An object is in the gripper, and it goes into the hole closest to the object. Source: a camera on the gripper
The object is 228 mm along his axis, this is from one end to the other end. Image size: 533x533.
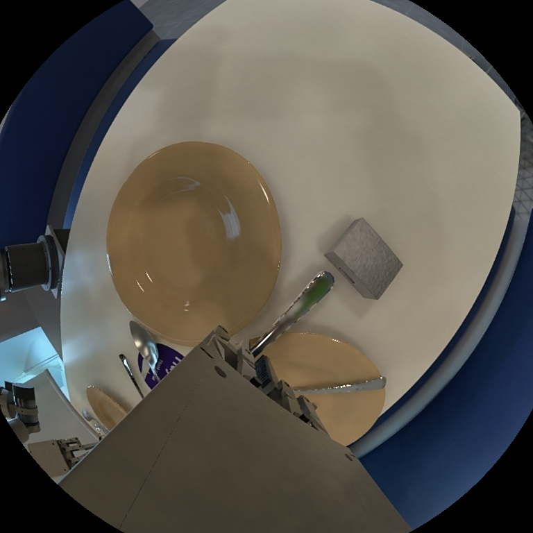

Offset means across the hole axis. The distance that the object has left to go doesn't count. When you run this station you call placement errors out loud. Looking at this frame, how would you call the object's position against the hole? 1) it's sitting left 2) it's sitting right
1
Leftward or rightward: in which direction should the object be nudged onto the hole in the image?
Rightward
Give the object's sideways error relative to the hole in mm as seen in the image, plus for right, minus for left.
-11.4 mm
